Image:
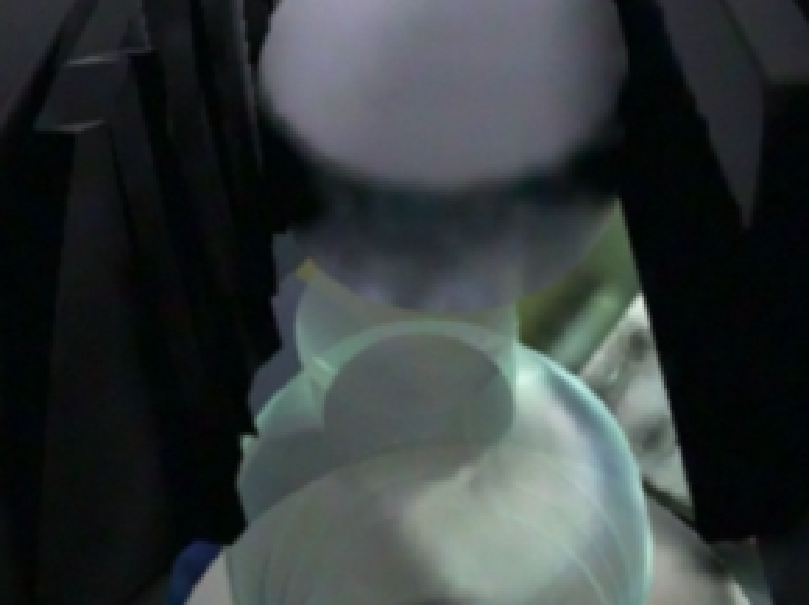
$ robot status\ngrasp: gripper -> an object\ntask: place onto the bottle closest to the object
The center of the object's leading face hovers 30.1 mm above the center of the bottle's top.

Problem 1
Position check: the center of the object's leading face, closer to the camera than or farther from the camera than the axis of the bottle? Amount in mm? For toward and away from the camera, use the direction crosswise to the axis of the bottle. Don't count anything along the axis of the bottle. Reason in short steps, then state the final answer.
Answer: Lower end at (448, 176), bottle at (405, 319)
Gap along the axis ≈ 30.1 mm
Pushed straight on, it lands at (461, 376)
Its miss has a component of 62.2 px closer to the camera
Scale that way ≈ 8.76 px/mm
Offset = 62.2 / 8.76 = 7.1 mm
=> 7.1 mm closer
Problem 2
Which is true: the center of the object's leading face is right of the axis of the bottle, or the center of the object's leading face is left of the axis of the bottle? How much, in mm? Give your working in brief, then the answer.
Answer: Lower end at (448, 176), bottle at (405, 319)
Gap along the axis ≈ 30.1 mm
Pushed straight on, it lands at (461, 376)
Its miss has a component of 49.7 px right
Scale that way ≈ 10.37 px/mm
Offset = 49.7 / 10.37 = 4.8 mm
=> 4.8 mm right
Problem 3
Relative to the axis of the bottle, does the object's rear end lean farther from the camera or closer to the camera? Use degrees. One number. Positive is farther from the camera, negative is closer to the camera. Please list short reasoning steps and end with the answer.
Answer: Lower end at (448, 176)
10 mm back along its center line: (444, 82)
If it were straight, that would be at (443, 81)
The difference has a component of 1.8 px closer to the camera
At about 10.63 px/mm, that's 1.8 / 10.63 = 0.2 mm
Its rear end leans asin(0.2 / 10) = 1° that way, so its lower end points farther from the camera
=> -1
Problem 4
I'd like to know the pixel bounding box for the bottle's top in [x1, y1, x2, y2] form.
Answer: [295, 231, 517, 417]
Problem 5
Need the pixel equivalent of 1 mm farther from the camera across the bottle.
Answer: 8.5
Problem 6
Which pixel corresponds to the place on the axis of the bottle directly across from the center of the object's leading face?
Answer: (379, 112)
